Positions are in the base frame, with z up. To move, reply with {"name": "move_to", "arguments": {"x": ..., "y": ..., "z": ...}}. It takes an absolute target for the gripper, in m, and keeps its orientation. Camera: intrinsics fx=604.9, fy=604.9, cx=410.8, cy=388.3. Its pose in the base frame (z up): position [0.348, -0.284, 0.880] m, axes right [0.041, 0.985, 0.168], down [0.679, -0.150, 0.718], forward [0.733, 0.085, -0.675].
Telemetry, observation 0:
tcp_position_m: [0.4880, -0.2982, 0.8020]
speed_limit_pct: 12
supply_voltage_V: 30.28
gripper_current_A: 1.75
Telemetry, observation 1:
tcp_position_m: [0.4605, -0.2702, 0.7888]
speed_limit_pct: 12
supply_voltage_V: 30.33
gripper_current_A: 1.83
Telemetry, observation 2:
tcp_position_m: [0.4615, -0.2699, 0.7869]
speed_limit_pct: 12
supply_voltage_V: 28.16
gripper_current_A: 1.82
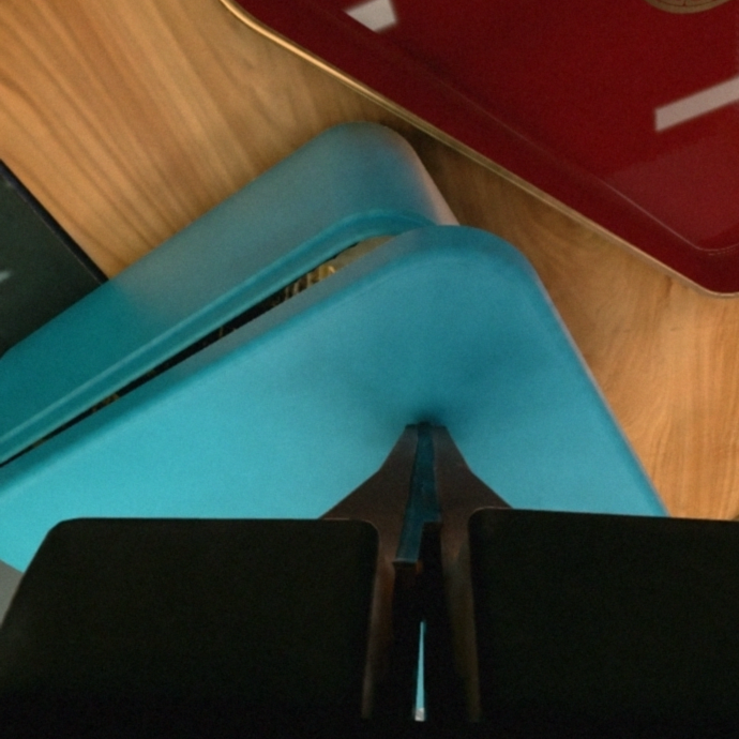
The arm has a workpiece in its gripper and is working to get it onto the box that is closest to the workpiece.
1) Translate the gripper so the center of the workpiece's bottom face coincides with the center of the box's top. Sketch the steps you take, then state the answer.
Now at [0.4615, -0.2699, 0.7869]
Move by [0.0070, -0.0148, -0.0253]
x: 0.4615 + 0.0070 = 0.4685
y: -0.2699 - 0.0148 = -0.2847
z: 0.7869 - 0.0253 = 0.7616
Final answer: {"name": "move_to", "arguments": {"x": 0.4685, "y": -0.2847, "z": 0.7616}}
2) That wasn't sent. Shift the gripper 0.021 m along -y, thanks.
{"name": "move_to", "arguments": {"x": 0.4615, "y": -0.2909, "z": 0.7869}}
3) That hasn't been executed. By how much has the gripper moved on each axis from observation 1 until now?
[0.0010, 0.0003, -0.0019]
